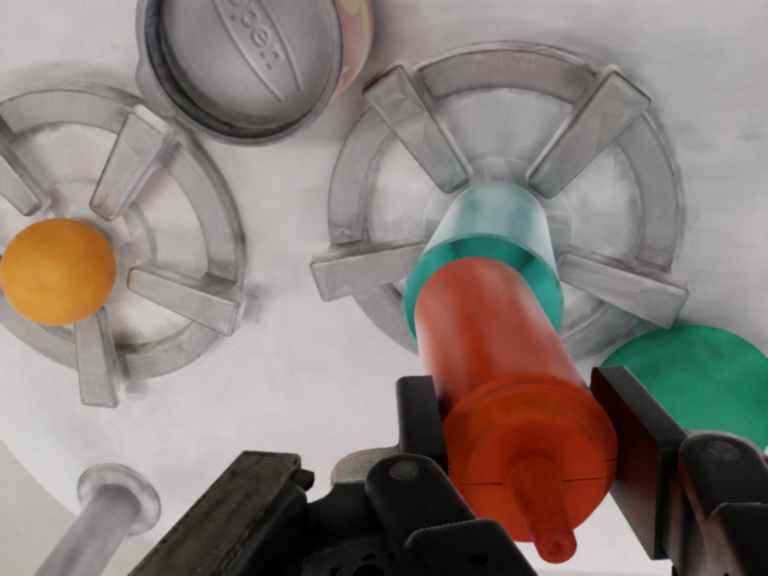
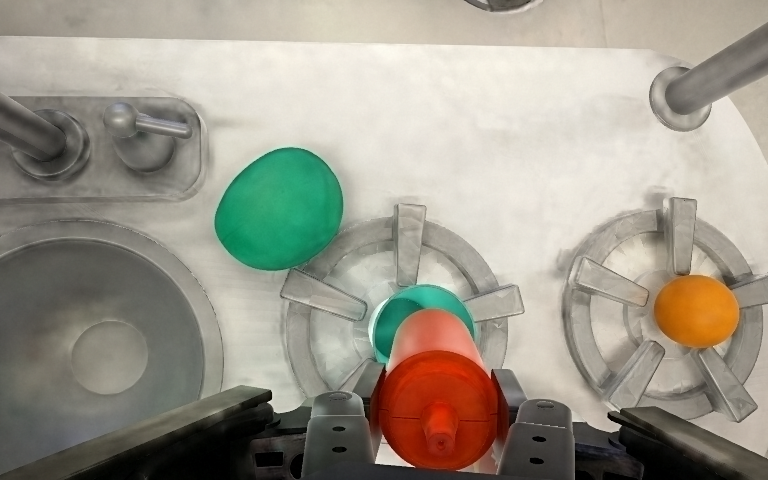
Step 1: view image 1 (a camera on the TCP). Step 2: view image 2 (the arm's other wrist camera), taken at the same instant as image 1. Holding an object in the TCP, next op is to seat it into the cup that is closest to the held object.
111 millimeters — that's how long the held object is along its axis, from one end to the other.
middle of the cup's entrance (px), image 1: x=481, y=309
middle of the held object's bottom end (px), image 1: x=474, y=313
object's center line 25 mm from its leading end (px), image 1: x=485, y=345
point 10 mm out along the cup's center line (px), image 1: x=479, y=324
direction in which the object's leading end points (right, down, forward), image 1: [-0.01, -0.30, 0.95]
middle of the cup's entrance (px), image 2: x=425, y=337
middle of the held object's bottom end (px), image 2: x=432, y=347
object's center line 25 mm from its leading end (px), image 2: x=434, y=361
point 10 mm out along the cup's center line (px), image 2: x=429, y=339
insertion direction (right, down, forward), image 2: [-0.13, 0.10, 0.99]
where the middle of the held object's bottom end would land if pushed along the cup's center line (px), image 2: x=427, y=345
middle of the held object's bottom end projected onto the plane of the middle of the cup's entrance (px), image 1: x=477, y=298
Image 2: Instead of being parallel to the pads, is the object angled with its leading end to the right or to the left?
left
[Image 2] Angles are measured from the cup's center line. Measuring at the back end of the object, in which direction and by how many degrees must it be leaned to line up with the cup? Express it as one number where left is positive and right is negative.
-12°
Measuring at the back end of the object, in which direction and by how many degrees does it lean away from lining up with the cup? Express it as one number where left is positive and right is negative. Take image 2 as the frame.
+12°
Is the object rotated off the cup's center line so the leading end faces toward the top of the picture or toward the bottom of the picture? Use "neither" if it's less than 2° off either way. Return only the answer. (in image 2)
up
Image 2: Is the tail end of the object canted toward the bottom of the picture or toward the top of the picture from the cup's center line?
down
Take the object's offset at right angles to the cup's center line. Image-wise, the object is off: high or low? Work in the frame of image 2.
Low
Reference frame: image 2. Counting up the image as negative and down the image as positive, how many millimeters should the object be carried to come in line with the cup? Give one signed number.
-4 mm
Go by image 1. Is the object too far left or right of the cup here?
left
